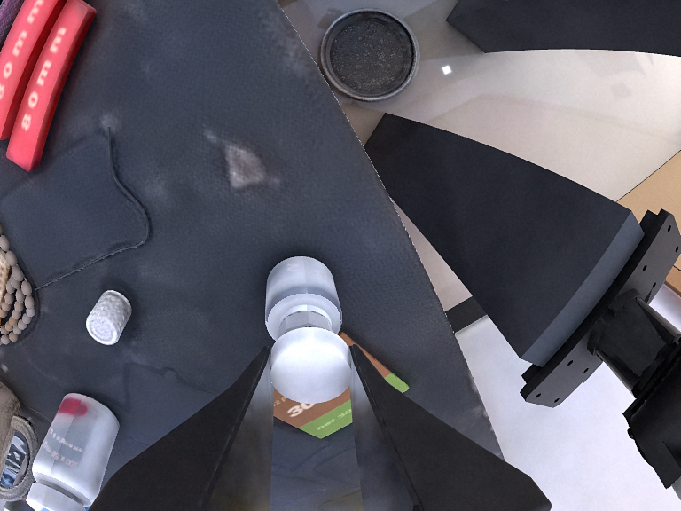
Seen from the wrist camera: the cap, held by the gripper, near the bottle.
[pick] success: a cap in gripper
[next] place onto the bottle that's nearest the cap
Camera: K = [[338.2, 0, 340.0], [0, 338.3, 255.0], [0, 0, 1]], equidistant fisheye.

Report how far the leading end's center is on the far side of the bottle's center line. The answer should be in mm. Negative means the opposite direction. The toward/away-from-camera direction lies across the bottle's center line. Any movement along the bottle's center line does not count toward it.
-5.1
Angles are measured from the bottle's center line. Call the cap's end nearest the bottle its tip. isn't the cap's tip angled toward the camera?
no
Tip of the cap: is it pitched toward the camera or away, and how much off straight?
Away, 2.1°
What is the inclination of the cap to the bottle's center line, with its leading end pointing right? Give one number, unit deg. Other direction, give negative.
3.3
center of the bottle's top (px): (306, 345)
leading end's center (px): (310, 355)
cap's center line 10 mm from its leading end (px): (310, 376)
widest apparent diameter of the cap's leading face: 78 px
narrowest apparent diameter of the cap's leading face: 57 px
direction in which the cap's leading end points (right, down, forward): [-0.08, -0.44, 0.90]
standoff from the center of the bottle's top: 10.7 mm
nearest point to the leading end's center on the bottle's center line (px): (308, 365)
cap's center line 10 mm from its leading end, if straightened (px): (312, 376)
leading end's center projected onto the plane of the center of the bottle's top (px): (308, 335)
